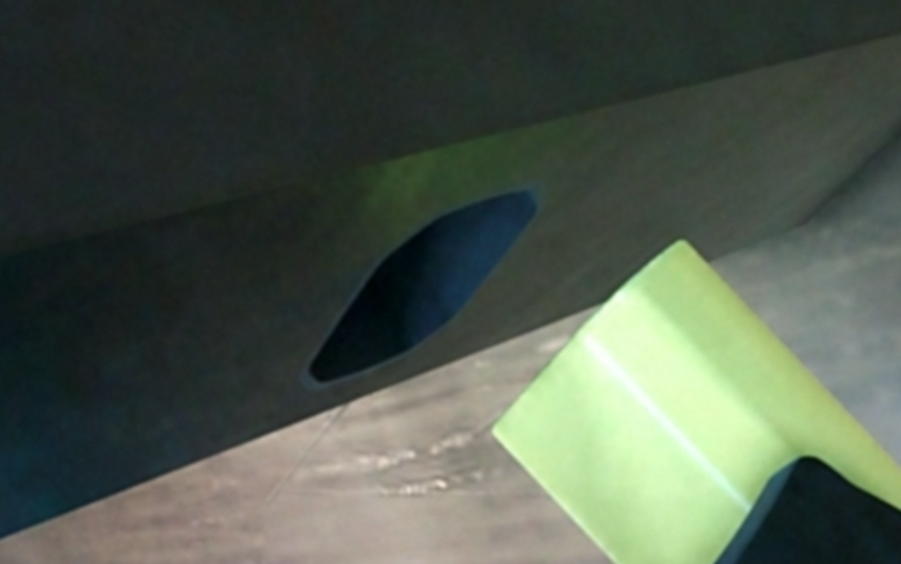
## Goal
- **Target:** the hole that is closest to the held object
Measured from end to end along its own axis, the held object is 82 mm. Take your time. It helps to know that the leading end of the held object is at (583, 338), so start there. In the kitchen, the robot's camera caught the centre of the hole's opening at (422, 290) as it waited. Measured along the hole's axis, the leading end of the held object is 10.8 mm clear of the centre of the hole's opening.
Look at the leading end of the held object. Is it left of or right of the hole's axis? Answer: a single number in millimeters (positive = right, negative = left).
8.7
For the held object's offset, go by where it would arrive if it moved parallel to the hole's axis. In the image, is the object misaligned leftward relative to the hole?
No
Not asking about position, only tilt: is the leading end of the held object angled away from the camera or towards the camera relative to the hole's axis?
towards
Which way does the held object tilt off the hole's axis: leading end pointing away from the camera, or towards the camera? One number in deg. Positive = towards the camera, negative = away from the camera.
8
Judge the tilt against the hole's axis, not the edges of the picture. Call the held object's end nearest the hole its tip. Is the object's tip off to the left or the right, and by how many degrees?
The left, 10°
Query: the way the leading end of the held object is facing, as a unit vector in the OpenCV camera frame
[-0.69, -0.72, 0.06]
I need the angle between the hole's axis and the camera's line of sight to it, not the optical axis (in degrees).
72
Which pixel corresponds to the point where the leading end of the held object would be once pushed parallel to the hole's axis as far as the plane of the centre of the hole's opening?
(511, 229)
